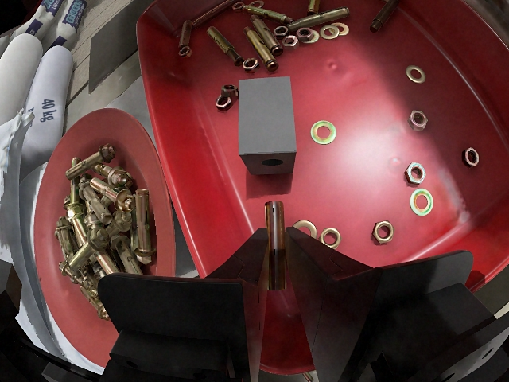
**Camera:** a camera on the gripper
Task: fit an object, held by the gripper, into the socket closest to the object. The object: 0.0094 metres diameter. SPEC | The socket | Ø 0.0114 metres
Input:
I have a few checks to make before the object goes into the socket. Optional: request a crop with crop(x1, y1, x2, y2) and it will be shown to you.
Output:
crop(210, 120, 360, 270)
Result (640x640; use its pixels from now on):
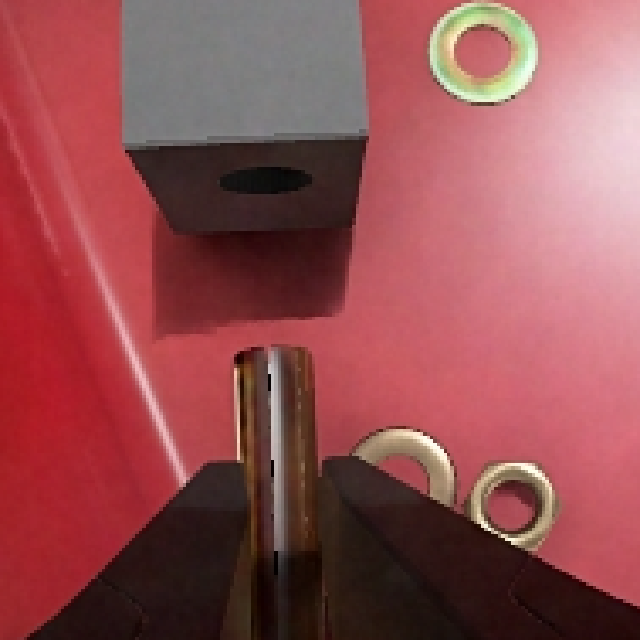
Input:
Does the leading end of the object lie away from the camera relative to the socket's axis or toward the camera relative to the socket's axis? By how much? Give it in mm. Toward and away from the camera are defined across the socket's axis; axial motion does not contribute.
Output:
2.1 mm away
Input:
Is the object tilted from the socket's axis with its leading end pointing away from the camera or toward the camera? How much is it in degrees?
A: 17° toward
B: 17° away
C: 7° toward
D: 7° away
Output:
D
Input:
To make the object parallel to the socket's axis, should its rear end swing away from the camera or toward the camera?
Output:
away
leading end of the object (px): (272, 354)
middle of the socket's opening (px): (265, 181)
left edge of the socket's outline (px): (217, 182)
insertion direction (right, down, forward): [-0.02, -0.99, 0.17]
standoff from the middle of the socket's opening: 20.3 mm
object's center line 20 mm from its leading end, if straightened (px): (276, 526)
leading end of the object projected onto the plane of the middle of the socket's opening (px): (267, 186)
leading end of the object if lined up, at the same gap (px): (271, 352)
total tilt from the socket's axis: 7°
